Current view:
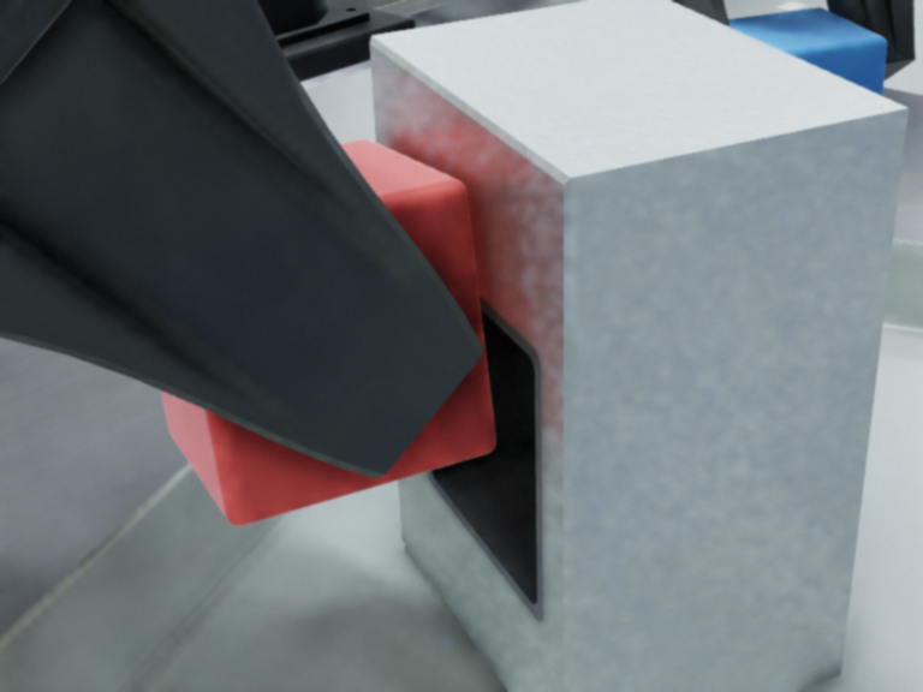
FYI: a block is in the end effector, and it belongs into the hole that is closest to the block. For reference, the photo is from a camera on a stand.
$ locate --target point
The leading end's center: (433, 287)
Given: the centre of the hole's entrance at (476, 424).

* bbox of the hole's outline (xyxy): [419, 249, 537, 610]
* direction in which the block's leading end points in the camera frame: [0.91, -0.24, 0.33]
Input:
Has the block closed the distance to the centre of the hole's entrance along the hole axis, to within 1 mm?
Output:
yes
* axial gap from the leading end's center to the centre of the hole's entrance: 0.9 mm
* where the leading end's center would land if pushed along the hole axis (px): (439, 286)
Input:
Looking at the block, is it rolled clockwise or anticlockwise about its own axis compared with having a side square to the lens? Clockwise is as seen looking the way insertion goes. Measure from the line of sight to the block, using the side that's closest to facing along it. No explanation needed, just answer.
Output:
clockwise
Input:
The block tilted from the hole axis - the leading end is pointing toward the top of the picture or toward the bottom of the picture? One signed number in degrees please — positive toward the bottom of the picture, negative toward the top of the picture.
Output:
-1
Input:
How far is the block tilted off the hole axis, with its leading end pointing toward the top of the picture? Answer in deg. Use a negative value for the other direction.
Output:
1
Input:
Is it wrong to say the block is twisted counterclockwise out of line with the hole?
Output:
No
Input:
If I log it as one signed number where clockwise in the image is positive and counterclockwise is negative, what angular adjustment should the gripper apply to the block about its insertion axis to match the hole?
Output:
9°
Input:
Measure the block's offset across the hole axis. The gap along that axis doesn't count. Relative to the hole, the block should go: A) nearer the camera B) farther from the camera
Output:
A
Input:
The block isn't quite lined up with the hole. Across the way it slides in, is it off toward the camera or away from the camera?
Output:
away
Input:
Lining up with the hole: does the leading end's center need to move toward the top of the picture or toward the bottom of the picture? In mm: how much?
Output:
down, 19.9 mm
